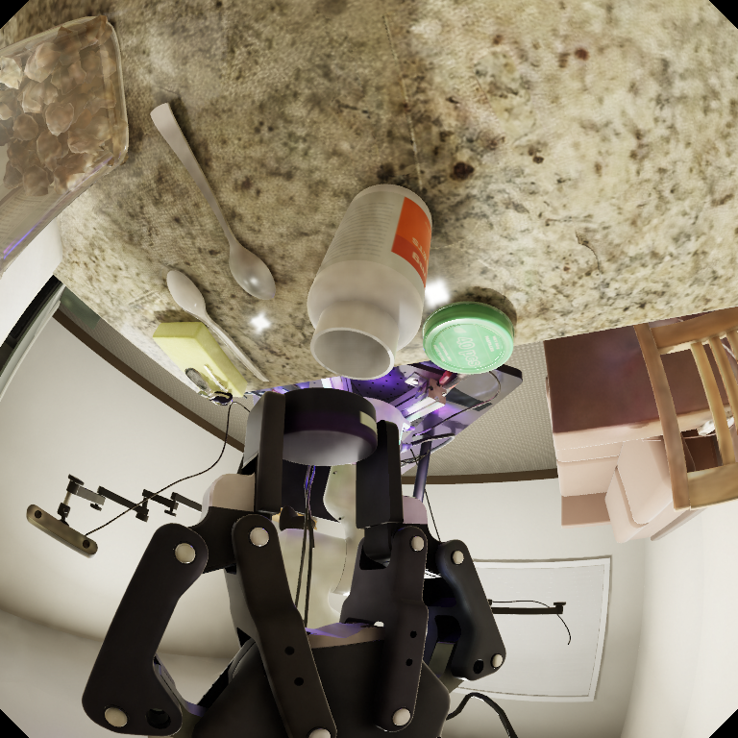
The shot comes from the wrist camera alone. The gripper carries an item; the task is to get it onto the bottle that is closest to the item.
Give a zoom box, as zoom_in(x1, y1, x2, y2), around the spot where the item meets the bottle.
zoom_in(230, 270, 450, 490)
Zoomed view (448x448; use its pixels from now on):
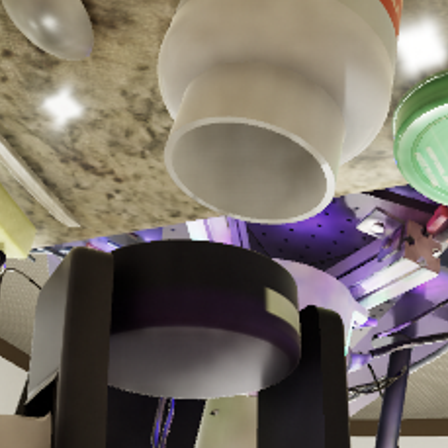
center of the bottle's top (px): (248, 175)
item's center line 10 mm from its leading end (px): (186, 344)
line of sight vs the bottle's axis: 55°
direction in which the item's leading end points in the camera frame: [-0.04, -0.84, 0.55]
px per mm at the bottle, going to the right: 5.2
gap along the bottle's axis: 25.1 mm
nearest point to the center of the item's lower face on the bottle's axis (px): (217, 289)
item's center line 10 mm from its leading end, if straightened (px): (173, 342)
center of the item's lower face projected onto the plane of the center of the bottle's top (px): (219, 181)
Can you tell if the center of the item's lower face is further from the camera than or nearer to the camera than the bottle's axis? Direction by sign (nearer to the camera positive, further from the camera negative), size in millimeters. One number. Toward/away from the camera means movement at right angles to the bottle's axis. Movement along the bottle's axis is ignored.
-4.9
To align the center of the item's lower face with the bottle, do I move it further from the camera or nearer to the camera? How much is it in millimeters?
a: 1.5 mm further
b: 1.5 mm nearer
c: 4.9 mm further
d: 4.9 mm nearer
d
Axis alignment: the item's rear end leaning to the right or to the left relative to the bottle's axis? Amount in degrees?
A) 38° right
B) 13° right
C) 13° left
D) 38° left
B
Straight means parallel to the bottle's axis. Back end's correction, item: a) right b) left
b
